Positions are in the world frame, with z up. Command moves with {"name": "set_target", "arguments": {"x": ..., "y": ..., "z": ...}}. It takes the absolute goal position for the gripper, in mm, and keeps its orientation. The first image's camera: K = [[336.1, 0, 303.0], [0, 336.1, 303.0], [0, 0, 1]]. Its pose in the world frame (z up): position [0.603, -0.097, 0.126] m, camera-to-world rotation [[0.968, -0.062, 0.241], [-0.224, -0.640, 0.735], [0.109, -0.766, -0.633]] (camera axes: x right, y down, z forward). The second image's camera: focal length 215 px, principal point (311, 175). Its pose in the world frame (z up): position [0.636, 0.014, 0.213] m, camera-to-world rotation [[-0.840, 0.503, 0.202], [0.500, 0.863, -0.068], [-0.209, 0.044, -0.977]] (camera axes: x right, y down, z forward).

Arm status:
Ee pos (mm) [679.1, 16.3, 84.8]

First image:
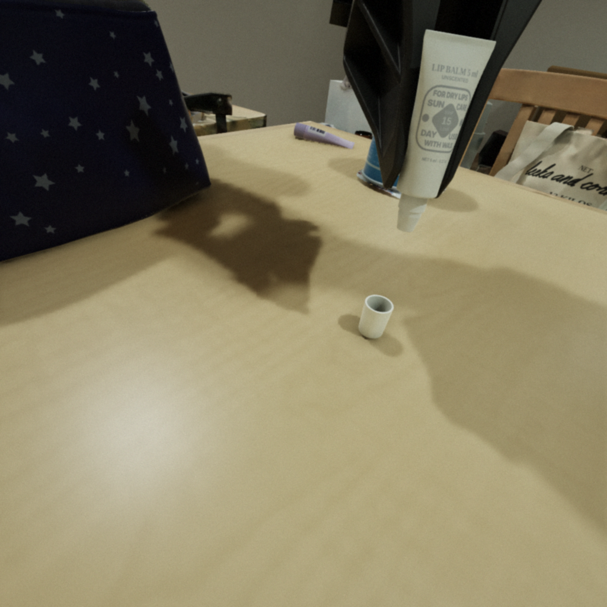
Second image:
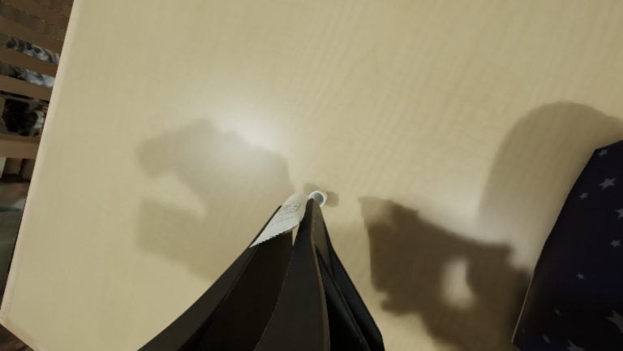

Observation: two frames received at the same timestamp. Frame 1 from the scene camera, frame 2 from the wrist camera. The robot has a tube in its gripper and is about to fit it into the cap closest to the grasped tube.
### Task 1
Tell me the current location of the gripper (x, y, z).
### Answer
[679.1, 16.3, 84.8]
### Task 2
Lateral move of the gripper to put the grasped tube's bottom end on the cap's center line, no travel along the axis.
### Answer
{"name": "set_target", "arguments": {"x": 682.7, "y": 22.3, "z": 84.8}}
